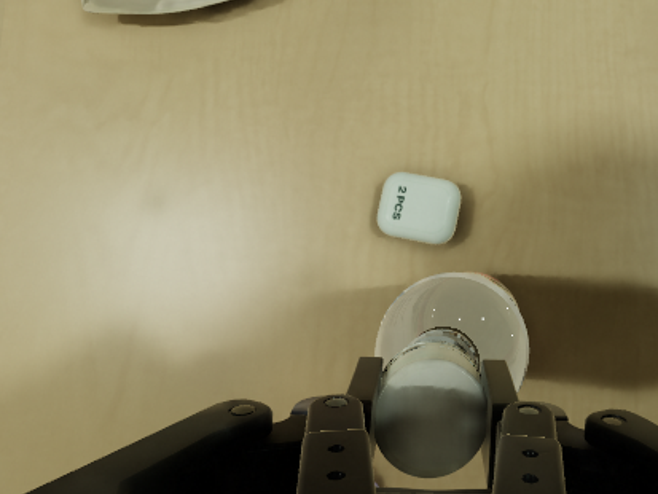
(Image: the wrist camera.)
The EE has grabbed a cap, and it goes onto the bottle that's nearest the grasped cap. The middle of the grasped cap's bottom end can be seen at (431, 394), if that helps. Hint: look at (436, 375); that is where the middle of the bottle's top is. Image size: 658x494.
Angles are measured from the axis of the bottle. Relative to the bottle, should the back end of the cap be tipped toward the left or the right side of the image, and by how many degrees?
Toward the left side, 7 degrees

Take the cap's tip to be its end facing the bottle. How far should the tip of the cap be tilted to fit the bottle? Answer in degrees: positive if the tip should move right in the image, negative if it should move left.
+7°

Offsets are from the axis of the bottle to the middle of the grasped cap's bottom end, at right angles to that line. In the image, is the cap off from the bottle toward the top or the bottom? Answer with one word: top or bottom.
bottom

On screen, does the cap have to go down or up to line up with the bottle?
Up

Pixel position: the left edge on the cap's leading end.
(376, 395)

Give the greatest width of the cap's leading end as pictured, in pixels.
111 px

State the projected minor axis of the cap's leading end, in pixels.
106 px

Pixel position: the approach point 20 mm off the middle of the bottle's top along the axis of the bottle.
(428, 387)

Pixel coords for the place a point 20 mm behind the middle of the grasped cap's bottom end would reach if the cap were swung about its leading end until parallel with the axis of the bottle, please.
(421, 409)

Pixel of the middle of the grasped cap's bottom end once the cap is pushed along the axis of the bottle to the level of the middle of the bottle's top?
(436, 385)

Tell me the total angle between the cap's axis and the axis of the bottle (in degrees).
8°
